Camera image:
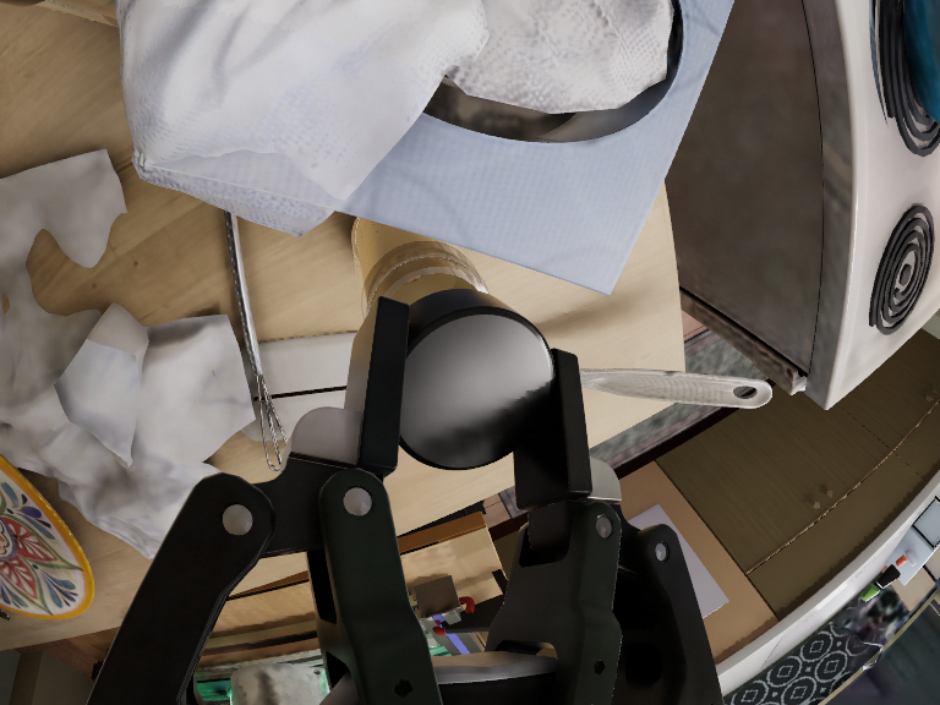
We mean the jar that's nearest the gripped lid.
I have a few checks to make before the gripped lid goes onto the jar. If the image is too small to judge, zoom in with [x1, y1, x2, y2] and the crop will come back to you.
[290, 190, 590, 490]
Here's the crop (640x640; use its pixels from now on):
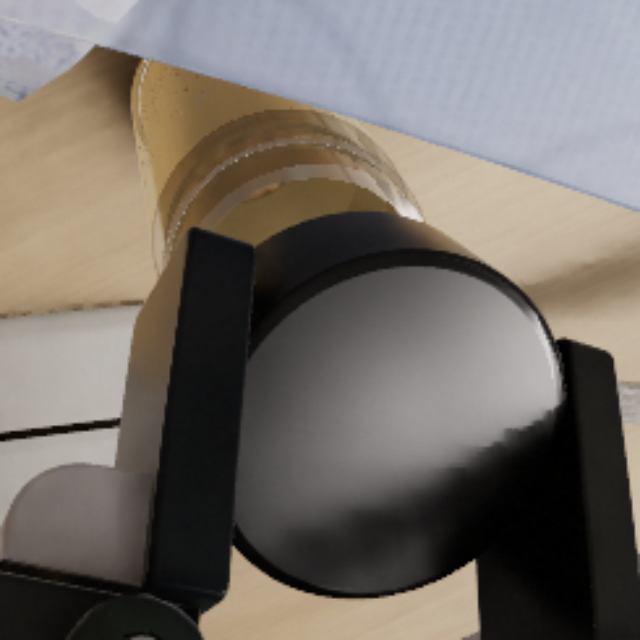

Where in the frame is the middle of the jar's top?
(308, 291)

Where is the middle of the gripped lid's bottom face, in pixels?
(349, 382)

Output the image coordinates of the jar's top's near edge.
(256, 176)

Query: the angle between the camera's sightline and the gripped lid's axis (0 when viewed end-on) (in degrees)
29.2 degrees

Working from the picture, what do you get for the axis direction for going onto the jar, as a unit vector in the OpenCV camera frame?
[-0.26, -0.48, 0.84]

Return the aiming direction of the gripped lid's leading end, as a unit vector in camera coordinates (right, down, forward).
[-0.34, -0.35, 0.87]

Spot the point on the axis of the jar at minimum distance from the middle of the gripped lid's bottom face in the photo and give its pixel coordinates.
(345, 370)

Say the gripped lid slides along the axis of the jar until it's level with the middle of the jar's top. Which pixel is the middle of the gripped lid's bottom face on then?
(312, 301)

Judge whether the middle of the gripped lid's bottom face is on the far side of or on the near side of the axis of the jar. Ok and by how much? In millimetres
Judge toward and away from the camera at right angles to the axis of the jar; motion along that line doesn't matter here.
Far side, 1.7 mm

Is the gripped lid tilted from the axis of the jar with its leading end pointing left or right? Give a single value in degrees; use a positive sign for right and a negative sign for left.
-6.8

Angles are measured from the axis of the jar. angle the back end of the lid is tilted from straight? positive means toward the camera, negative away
+5.7°

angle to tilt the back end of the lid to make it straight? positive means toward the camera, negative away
-5.7°

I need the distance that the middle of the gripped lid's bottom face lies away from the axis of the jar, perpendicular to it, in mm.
1.7 mm
